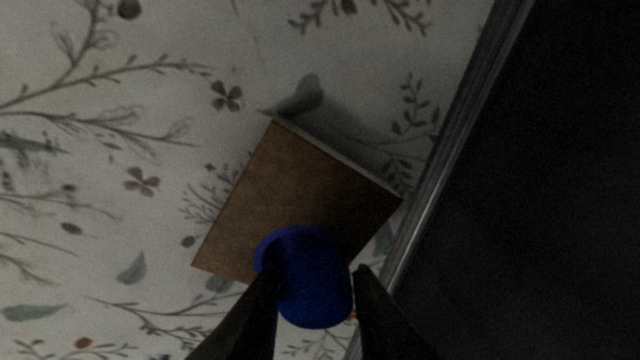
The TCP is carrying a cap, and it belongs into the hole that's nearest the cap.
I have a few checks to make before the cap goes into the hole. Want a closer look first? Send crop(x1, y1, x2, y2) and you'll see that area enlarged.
crop(230, 180, 390, 340)
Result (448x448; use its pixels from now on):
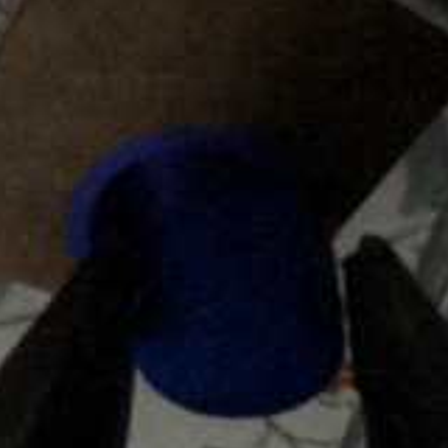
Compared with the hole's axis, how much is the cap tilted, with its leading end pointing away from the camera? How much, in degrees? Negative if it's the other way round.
-4
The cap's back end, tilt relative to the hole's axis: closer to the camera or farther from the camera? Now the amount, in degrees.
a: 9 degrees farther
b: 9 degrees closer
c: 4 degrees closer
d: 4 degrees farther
d
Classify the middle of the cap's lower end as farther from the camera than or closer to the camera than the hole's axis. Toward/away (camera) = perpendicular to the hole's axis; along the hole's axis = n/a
Farther
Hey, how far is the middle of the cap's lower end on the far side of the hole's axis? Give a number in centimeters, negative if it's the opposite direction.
0.34
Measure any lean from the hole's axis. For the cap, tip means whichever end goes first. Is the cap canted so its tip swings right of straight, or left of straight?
Right
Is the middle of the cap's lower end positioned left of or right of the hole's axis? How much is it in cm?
Right, 0.82 cm
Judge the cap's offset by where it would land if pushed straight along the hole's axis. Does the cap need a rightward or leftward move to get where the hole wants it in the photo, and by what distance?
Leftward, 8.2 mm
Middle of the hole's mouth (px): (187, 225)
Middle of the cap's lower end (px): (240, 257)
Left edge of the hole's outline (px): (89, 239)
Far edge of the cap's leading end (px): (245, 316)
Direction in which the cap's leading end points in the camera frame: [-0.01, -0.47, 0.88]
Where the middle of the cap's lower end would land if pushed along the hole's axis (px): (237, 233)
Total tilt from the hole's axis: 8 degrees
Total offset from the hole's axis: 0.89 cm
